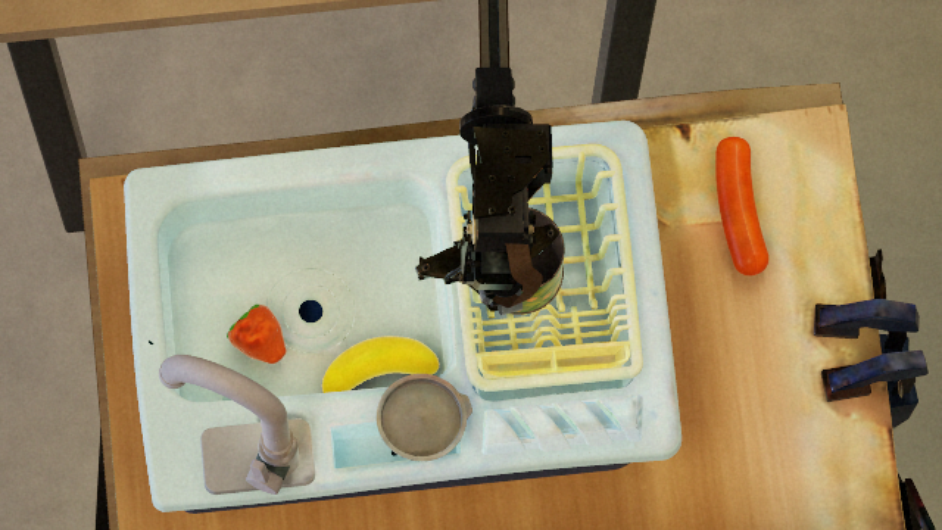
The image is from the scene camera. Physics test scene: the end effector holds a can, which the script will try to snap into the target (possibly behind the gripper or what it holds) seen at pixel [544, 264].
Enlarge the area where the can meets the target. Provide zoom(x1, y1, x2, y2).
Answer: zoom(300, 100, 720, 520)
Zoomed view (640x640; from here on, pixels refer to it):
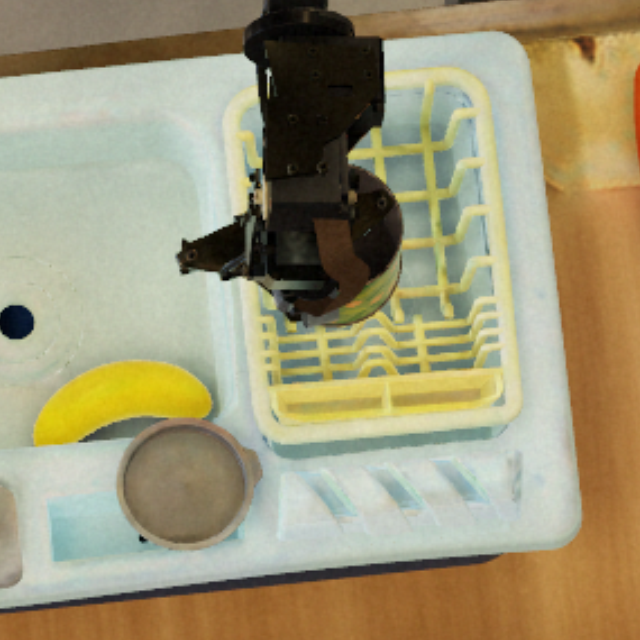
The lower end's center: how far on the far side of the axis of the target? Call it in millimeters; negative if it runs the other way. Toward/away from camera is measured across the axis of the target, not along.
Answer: -17.1
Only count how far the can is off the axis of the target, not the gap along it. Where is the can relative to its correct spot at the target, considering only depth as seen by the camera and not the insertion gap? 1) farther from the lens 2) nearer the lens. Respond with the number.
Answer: 2
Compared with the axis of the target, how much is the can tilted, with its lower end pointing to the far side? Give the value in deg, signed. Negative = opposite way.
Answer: 0
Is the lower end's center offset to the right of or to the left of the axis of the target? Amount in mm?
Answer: Left, 18.3 mm
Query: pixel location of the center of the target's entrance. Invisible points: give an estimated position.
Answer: [372, 251]
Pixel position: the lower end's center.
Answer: [332, 261]
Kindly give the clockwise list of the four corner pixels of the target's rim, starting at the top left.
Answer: [235, 98], [472, 77], [511, 406], [269, 428]
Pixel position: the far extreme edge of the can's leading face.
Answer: [340, 195]
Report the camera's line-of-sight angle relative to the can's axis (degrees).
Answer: 17°
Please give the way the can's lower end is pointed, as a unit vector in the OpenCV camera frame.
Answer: [-0.01, 0.29, 0.96]
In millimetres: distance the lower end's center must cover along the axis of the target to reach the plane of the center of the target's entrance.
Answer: Unclear from this far: roughly 0 to 143 mm. A closer look would help.
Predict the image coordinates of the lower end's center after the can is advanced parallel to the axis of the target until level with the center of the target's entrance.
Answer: [330, 280]
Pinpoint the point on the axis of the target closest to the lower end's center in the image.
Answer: [374, 231]
